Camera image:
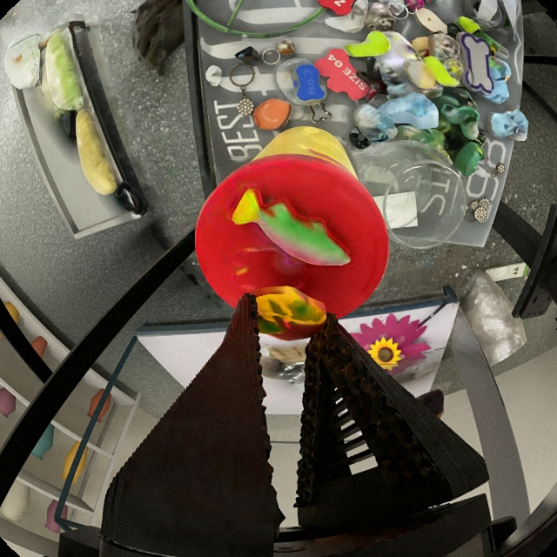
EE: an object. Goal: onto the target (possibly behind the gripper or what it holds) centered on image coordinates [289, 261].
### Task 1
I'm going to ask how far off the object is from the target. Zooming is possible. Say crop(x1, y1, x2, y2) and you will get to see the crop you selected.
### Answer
crop(80, 70, 400, 390)
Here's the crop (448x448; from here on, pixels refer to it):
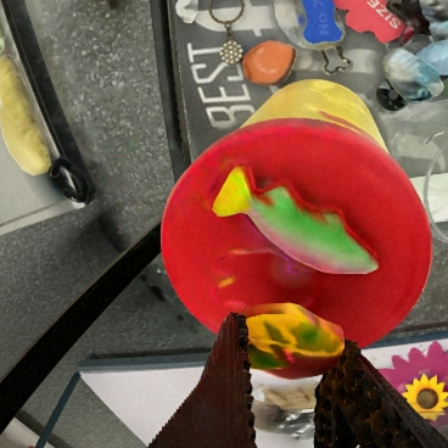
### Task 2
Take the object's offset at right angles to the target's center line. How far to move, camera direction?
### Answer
8 mm toward the camera.
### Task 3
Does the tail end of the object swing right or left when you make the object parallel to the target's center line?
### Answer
left
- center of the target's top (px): (292, 268)
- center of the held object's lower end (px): (285, 338)
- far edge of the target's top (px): (279, 359)
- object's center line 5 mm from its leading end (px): (285, 351)
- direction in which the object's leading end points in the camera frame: [0.05, -0.63, 0.78]
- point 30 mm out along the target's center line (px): (282, 339)
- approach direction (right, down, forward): [0.12, -0.62, 0.77]
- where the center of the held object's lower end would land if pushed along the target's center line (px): (292, 288)
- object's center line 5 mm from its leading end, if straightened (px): (283, 351)
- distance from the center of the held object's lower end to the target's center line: 0.8 cm
